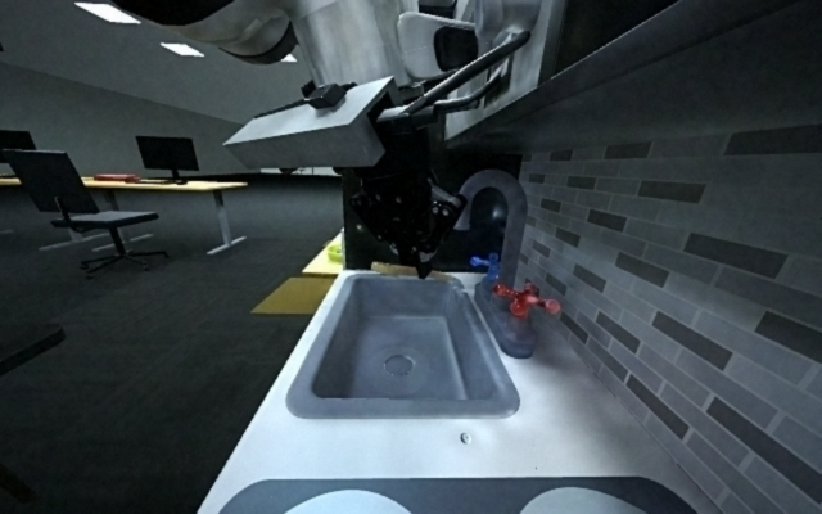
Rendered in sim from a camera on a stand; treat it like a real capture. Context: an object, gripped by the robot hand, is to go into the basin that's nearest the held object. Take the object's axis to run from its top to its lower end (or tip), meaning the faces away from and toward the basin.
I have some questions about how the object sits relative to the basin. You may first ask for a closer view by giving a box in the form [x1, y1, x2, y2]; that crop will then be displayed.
[190, 84, 620, 514]
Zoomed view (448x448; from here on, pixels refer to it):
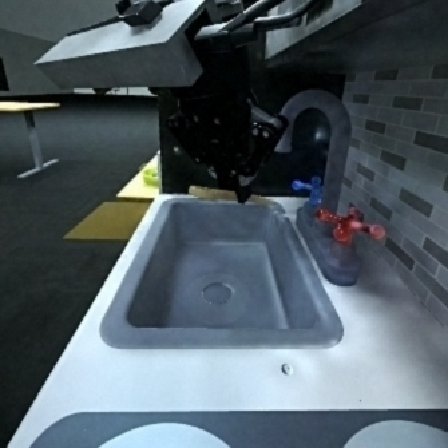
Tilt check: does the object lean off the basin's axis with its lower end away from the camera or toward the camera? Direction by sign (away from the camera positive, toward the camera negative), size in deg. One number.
-18
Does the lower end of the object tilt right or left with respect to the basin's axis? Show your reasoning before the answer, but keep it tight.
Lower end at (238, 199)
10 mm back along its center line: (240, 191)
If it were straight, that would be at (239, 191)
The difference has a component of 1.7 px right
At about 0.86 px/mm, that's 1.7 / 0.86 = 2.0 mm
Its top leans asin(2.0 / 10) = 12° that way, so its lower end points left
Final answer: left
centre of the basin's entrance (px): (223, 243)
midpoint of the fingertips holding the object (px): (237, 195)
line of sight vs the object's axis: 84°
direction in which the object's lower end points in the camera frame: [-0.24, 0.97, 0.04]
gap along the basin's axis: 46.8 mm
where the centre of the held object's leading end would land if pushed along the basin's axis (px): (236, 234)
